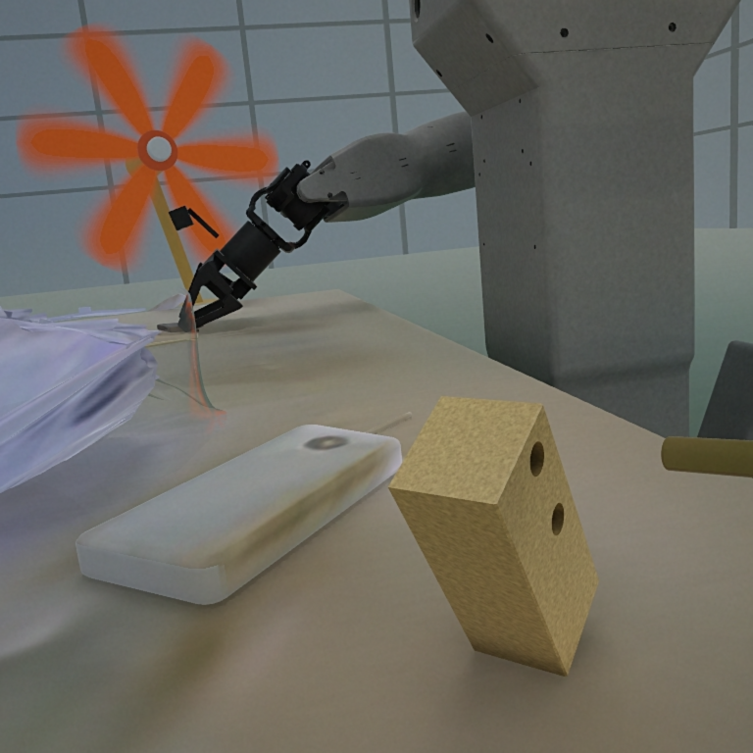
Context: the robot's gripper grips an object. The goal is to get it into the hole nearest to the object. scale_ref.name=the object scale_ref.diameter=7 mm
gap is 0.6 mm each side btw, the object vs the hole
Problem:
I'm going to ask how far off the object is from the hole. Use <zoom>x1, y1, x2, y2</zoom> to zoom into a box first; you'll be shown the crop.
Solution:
<zoom>383, 280, 753, 650</zoom>
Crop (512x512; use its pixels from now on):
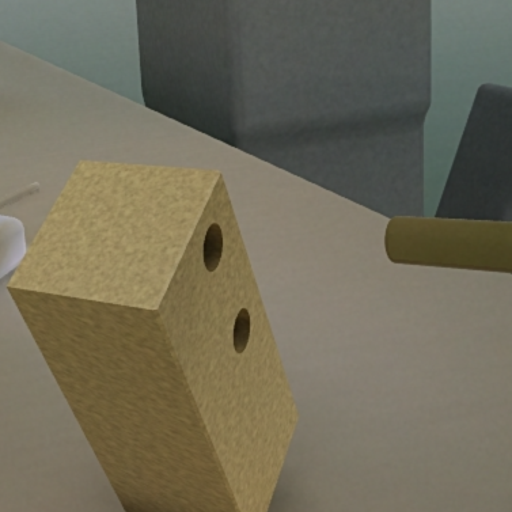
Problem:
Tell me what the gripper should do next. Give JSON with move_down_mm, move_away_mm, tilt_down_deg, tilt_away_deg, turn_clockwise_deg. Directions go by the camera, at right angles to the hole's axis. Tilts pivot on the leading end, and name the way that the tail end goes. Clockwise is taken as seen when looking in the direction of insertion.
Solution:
{"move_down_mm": 4.3, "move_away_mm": 4.4, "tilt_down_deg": 2, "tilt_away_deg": 11, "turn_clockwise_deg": 0}
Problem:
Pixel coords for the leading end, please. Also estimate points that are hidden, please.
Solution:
[394, 239]
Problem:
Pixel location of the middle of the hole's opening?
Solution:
[213, 247]
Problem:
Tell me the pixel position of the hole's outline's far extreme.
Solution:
[222, 248]
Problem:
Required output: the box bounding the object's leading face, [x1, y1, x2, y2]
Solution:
[383, 215, 404, 263]
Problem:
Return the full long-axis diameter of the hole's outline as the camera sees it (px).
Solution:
49 px
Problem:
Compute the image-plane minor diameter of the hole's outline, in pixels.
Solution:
19 px
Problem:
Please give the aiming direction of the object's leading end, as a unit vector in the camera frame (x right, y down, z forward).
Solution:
[-0.70, 0.01, 0.71]
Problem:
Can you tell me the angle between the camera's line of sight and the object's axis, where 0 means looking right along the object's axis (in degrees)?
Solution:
66°
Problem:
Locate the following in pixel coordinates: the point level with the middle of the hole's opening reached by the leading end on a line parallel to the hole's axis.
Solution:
[205, 220]
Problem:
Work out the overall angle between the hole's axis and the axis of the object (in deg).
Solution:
11°
